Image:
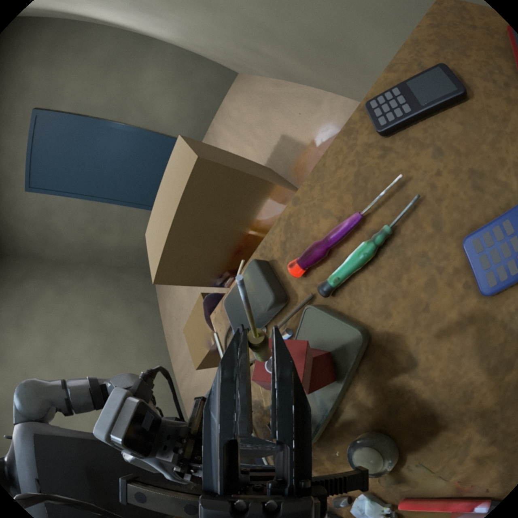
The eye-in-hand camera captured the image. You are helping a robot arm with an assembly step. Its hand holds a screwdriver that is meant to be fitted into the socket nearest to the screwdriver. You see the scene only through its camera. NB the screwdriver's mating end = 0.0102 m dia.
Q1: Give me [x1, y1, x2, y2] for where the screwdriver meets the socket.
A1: [200, 310, 300, 410]
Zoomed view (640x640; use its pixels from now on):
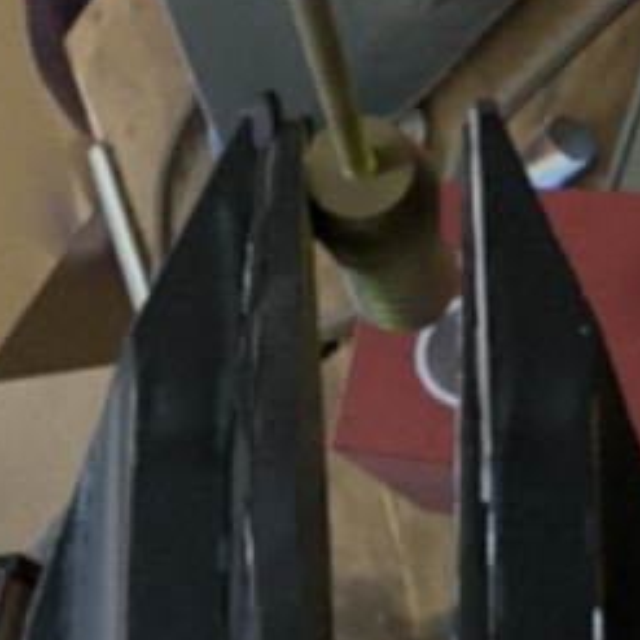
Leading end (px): (409, 294)
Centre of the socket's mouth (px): (474, 351)
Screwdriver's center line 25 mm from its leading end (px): (381, 224)
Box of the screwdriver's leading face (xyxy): [365, 253, 453, 336]
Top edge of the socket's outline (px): (472, 303)
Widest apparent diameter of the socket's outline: 102 px
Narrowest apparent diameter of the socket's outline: 92 px
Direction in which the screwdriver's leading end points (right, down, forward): [0.11, 0.60, 0.79]
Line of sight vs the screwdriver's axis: 15 degrees
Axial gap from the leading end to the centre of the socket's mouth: 31.5 mm
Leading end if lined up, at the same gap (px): (401, 265)
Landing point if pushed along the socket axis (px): (481, 375)

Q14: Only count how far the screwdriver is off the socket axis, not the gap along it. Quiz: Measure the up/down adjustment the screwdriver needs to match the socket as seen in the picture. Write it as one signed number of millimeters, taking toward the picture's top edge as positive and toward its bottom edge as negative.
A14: +3.1 mm

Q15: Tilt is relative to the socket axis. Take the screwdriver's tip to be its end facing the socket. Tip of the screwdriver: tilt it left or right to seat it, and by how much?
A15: Right by 10°

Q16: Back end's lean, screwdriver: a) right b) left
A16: a

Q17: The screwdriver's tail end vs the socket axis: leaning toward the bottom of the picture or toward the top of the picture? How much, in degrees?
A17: 5 degrees down

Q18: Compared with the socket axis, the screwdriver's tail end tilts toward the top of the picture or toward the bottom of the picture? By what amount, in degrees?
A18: 5 degrees down

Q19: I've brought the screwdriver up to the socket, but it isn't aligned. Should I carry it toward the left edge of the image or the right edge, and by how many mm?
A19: The left edge, 0.7 mm

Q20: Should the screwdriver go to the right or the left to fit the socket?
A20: It should go to the left.
